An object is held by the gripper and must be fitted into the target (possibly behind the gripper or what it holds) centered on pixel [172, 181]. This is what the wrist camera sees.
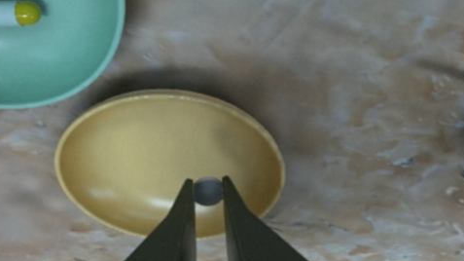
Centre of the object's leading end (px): (208, 187)
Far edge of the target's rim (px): (169, 239)
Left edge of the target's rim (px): (60, 173)
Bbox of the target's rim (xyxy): [59, 99, 280, 240]
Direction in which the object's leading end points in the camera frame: [-0.09, -0.47, 0.88]
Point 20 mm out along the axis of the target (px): (166, 221)
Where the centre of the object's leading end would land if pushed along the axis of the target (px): (209, 162)
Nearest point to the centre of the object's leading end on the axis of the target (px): (169, 206)

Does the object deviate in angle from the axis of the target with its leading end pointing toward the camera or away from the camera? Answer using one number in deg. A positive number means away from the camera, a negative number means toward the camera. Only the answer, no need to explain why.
13

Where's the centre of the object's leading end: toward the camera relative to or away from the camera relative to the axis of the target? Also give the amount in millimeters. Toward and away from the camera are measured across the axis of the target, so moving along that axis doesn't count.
14.7 mm toward

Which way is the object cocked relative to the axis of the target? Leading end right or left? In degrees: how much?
3° left
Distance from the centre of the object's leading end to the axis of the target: 20.8 mm
